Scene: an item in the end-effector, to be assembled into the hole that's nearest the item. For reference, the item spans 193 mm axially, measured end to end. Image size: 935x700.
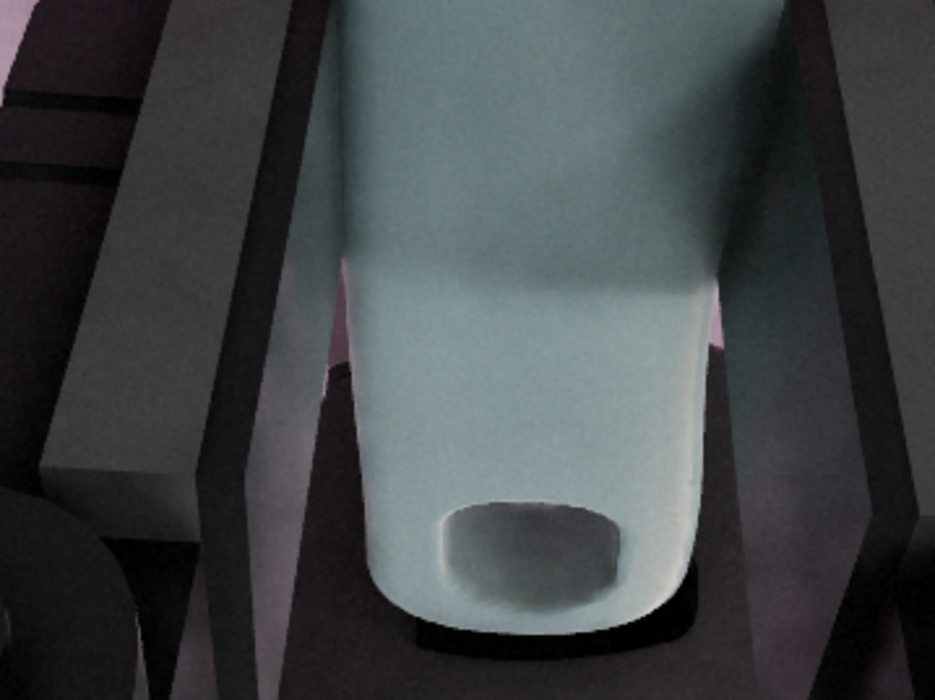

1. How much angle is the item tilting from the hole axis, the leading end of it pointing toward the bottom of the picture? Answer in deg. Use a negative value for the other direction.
12
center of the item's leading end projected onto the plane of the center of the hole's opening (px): (537, 602)
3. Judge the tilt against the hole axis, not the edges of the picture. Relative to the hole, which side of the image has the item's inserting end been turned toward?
Left
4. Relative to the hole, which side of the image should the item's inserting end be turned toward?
Right
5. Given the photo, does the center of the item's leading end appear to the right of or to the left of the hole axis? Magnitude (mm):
left, 0.5 mm
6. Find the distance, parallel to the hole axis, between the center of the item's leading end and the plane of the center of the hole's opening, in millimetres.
Unclear from nearly end-on: probably 0 to 16 mm. A side view would settle it.
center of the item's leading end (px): (532, 586)
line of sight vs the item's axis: 22°
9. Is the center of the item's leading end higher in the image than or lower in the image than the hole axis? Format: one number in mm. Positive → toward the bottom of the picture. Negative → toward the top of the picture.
0.5
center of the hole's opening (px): (544, 596)
